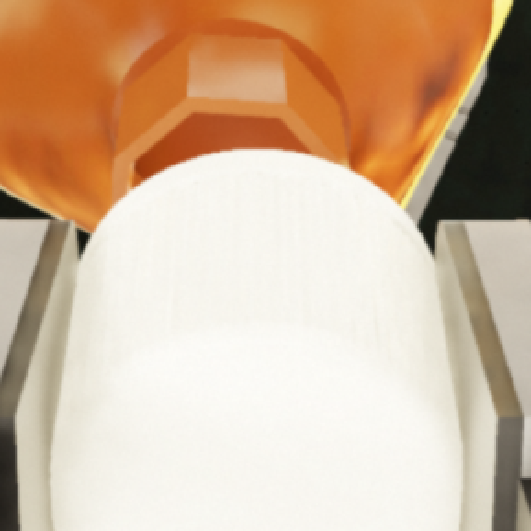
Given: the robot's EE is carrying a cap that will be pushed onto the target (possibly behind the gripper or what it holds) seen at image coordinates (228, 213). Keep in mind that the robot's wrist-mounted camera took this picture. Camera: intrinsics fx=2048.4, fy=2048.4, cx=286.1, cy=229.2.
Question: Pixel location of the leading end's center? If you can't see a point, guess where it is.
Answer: (257, 310)
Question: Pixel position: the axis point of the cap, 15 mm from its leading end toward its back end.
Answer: (257, 421)
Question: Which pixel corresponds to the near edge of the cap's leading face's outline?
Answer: (255, 147)
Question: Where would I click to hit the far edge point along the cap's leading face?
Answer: (257, 460)
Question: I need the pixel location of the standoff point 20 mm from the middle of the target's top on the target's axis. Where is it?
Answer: (227, 296)
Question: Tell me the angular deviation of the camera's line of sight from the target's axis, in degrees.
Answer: 20°
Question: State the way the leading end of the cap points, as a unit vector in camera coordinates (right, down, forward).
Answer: [-0.02, -0.50, 0.87]
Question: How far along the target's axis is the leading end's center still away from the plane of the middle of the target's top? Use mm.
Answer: 28 mm
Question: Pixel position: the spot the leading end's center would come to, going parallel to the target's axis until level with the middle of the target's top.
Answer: (253, 189)
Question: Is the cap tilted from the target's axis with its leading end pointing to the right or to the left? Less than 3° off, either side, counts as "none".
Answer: none
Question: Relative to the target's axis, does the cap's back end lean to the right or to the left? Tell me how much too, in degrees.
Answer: 0°
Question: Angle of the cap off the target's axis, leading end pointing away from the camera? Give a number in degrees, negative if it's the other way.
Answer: -9
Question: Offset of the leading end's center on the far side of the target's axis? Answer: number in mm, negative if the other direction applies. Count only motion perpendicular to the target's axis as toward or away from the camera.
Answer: -2
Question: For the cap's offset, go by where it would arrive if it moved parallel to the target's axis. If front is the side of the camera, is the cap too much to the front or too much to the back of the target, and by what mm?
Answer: Too much to the front, 2 mm.
